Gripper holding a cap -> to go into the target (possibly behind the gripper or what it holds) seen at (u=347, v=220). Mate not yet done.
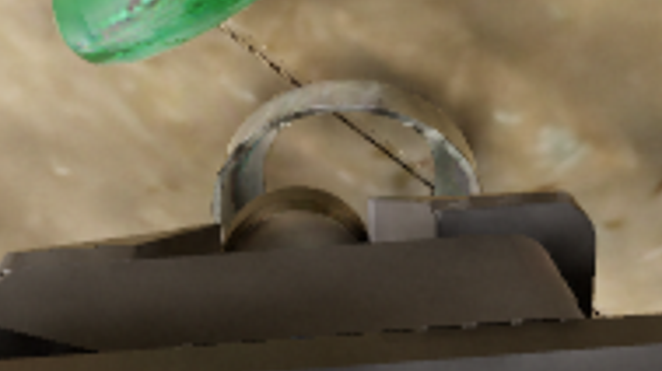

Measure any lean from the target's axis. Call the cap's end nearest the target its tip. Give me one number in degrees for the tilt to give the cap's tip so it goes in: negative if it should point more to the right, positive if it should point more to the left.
-4°
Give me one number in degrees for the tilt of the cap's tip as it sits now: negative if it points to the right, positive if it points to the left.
+4°
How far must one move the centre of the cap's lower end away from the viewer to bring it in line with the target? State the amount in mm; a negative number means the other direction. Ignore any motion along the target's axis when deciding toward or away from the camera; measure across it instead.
4.2
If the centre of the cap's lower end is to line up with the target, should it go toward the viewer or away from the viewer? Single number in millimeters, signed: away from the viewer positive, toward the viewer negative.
4.2
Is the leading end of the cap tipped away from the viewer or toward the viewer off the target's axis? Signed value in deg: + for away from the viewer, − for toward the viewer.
18
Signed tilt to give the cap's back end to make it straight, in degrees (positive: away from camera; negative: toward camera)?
+18°
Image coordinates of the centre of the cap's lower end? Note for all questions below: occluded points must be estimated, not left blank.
(297, 254)
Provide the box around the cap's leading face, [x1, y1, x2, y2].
[222, 185, 371, 320]
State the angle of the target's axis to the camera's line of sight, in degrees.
40 degrees
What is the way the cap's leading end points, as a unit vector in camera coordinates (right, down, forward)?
[-0.03, -0.35, 0.94]
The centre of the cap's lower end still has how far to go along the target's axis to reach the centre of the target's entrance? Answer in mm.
17.6 mm
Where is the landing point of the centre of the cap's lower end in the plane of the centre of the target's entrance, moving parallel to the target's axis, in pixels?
(302, 203)
